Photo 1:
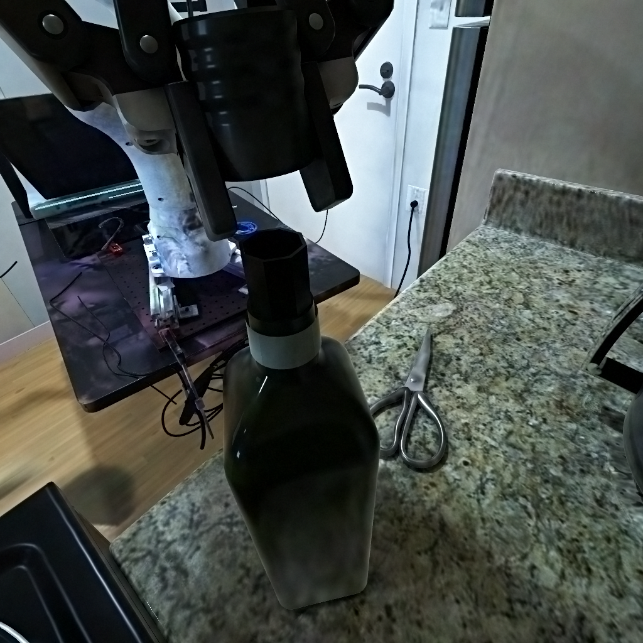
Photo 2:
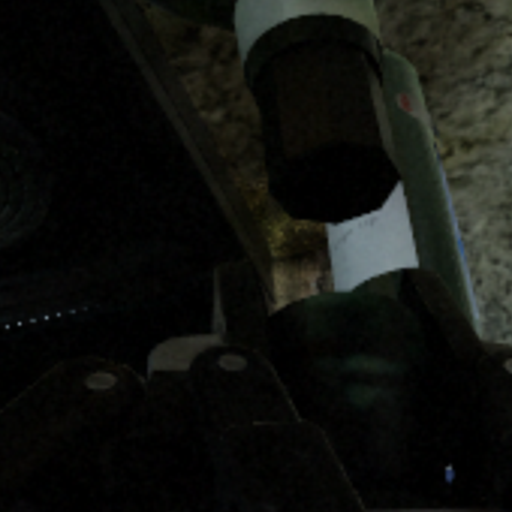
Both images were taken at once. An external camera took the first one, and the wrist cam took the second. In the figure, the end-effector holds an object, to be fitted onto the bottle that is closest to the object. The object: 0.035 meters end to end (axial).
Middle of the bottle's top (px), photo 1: (272, 243)
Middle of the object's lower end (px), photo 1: (262, 165)
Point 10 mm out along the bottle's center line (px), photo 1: (268, 217)
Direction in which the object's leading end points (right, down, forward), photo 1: [0.12, 0.81, 0.58]
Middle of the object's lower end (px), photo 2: (337, 345)
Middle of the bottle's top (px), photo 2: (335, 184)
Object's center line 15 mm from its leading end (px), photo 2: (345, 418)
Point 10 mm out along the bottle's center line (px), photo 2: (342, 227)
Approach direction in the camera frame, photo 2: [-0.01, -0.83, 0.56]
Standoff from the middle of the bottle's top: 30 mm
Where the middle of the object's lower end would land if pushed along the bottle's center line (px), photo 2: (319, 209)
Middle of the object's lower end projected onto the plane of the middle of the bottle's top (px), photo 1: (274, 254)
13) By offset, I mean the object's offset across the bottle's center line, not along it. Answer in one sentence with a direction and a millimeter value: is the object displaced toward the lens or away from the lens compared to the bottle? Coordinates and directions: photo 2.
It is displaced 7 mm away from the lens.
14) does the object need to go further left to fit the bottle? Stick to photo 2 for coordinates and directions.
no
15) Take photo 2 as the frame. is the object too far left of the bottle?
yes
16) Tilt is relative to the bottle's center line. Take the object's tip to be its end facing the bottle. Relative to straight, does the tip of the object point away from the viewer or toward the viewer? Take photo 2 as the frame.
away
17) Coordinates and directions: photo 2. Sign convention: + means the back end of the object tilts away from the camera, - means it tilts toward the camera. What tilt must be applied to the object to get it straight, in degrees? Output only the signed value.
+7
